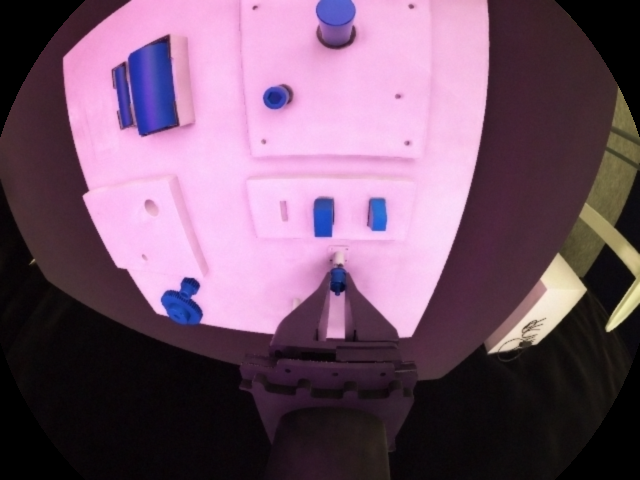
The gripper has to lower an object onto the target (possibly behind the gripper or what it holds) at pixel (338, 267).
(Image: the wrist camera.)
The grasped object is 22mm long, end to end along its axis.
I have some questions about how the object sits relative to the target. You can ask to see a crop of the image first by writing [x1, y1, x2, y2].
[300, 220, 400, 320]
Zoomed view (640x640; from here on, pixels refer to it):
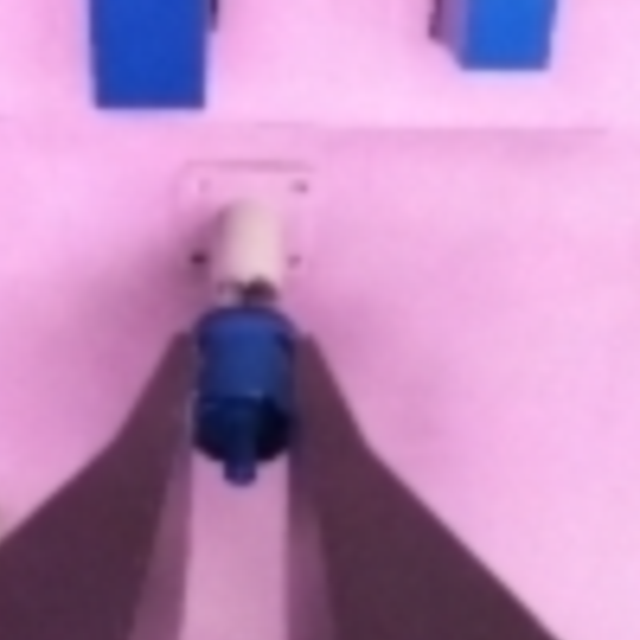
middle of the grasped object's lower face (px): (244, 342)
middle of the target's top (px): (246, 301)
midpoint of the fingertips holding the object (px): (248, 378)
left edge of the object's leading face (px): (186, 341)
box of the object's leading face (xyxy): [187, 300, 302, 382]
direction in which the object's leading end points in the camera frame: [0.08, -0.59, 0.80]
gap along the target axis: 3.1 mm
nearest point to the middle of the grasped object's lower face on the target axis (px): (245, 319)
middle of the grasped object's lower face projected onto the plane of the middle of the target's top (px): (244, 325)

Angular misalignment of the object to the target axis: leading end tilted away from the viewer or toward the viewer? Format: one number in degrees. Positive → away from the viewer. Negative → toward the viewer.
-0.7

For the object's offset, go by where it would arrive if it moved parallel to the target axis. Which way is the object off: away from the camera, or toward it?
away

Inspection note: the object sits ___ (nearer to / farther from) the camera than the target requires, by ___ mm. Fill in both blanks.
Farther from, 4.0 mm

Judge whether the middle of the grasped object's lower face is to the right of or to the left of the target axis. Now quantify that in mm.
0.1 mm left
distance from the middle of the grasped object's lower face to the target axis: 4.0 mm
